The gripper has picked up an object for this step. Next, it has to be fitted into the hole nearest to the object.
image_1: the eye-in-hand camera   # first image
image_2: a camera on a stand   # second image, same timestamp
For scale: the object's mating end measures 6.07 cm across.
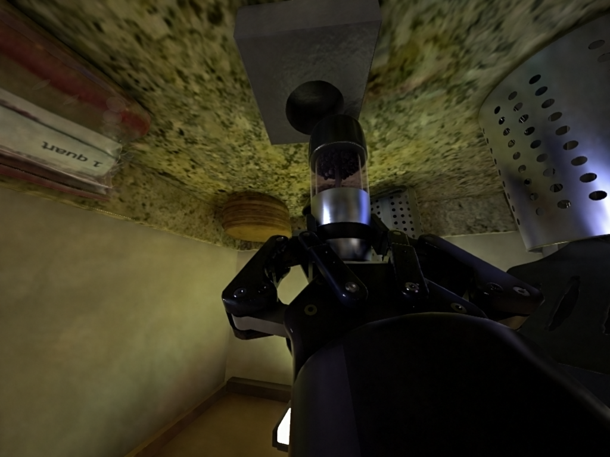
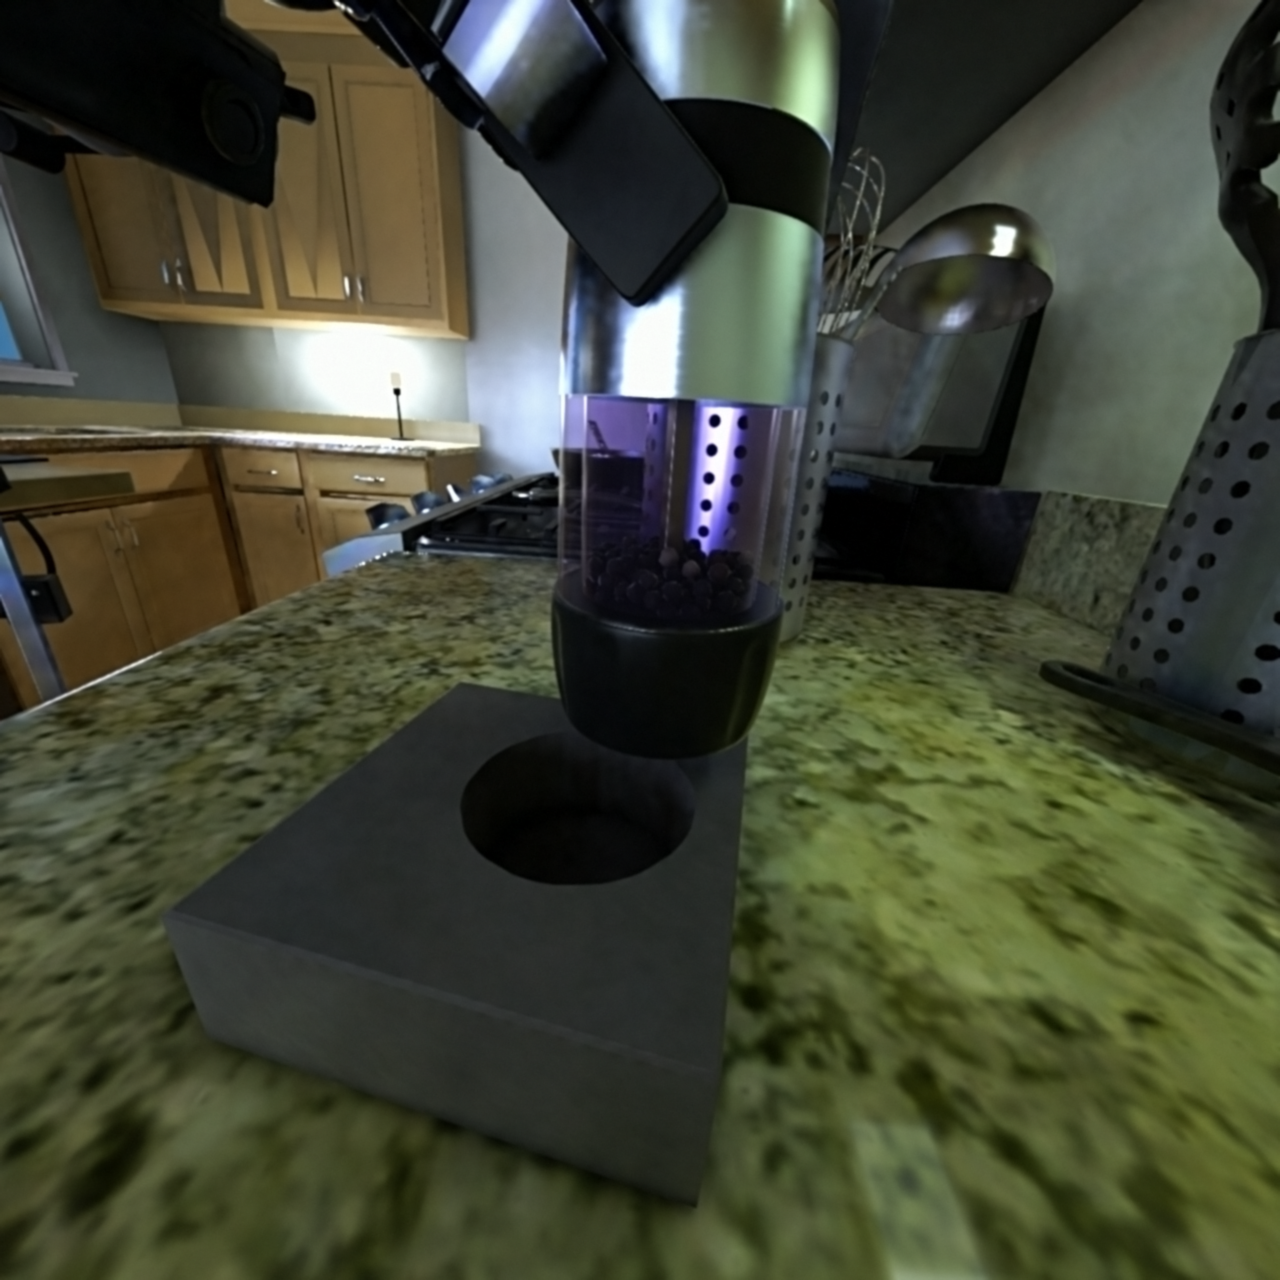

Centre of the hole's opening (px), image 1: [314, 112]
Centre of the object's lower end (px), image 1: [335, 135]
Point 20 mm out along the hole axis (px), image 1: [315, 127]
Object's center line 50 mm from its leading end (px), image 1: [337, 174]
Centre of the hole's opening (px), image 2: [581, 792]
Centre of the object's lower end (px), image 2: [658, 707]
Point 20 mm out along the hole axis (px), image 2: [582, 728]
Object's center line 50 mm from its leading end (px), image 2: [671, 535]
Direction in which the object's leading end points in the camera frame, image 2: [-0.05, 0.92, 0.39]
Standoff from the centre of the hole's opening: 17 mm
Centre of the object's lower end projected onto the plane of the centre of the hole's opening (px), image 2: [654, 757]
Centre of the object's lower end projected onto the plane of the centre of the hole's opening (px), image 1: [334, 123]
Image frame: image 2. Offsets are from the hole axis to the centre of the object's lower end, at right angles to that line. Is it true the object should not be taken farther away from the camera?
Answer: Yes
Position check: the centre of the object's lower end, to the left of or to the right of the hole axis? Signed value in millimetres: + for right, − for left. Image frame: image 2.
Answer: 20
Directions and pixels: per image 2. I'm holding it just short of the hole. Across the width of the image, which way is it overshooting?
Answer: To the right.
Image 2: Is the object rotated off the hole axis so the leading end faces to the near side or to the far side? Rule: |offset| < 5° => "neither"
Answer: neither
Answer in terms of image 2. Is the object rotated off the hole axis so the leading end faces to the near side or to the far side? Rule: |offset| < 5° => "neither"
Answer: neither
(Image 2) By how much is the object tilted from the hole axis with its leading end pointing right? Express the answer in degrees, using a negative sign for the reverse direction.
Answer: 0
